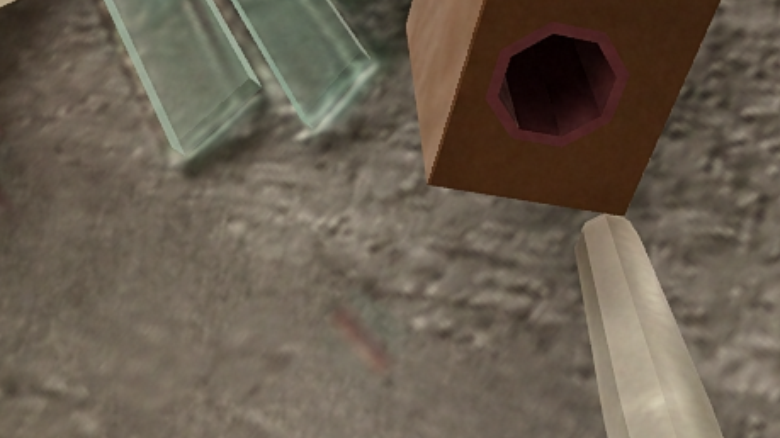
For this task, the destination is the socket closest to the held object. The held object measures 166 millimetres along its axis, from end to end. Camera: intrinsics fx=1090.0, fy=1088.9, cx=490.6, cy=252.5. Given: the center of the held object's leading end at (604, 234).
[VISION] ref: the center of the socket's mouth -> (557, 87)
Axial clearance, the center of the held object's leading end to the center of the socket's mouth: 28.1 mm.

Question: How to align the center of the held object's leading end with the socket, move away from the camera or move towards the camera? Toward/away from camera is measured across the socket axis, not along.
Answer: Towards
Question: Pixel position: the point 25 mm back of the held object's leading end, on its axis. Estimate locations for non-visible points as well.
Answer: (652, 395)
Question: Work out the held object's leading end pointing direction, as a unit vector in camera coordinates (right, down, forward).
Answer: [-0.10, -0.63, 0.77]
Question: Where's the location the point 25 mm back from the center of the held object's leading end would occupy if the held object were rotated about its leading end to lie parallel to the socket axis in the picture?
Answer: (657, 395)
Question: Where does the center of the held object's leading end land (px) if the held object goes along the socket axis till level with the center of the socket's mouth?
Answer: (562, 103)
